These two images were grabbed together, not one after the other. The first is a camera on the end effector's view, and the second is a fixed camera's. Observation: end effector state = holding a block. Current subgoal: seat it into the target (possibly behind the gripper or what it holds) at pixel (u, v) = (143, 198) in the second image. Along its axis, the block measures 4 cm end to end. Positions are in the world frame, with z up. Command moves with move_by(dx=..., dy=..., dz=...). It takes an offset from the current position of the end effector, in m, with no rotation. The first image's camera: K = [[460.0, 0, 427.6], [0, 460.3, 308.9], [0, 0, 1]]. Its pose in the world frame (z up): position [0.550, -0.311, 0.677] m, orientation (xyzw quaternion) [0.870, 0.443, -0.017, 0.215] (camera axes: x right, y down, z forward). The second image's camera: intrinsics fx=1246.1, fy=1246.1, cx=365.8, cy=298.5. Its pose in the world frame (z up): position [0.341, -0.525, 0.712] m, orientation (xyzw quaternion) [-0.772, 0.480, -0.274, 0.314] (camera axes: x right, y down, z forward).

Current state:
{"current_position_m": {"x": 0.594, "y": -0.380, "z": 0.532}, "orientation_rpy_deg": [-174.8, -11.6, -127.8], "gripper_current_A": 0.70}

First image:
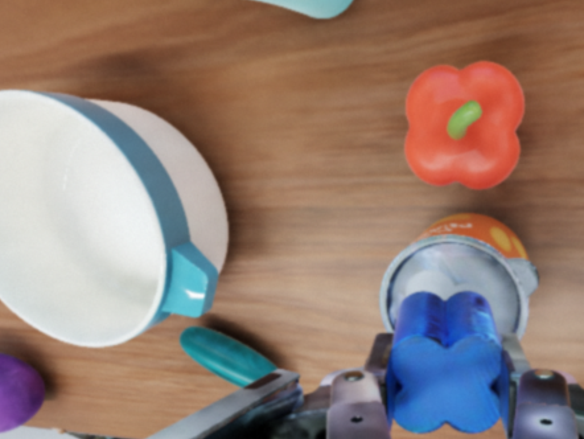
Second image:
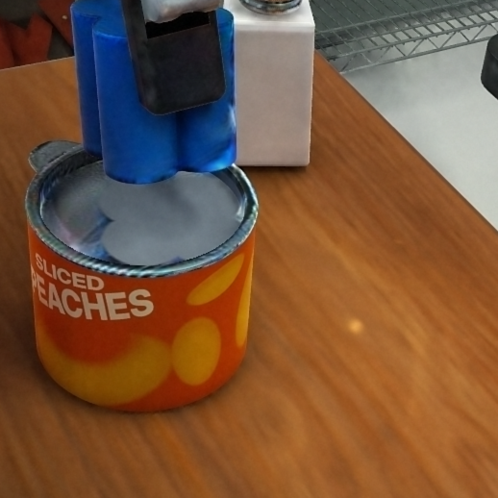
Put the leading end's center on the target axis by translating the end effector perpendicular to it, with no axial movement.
move_by(dx=-0.004, dy=0.003, dz=0.000)
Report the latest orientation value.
[-174.8, -11.6, -127.8]
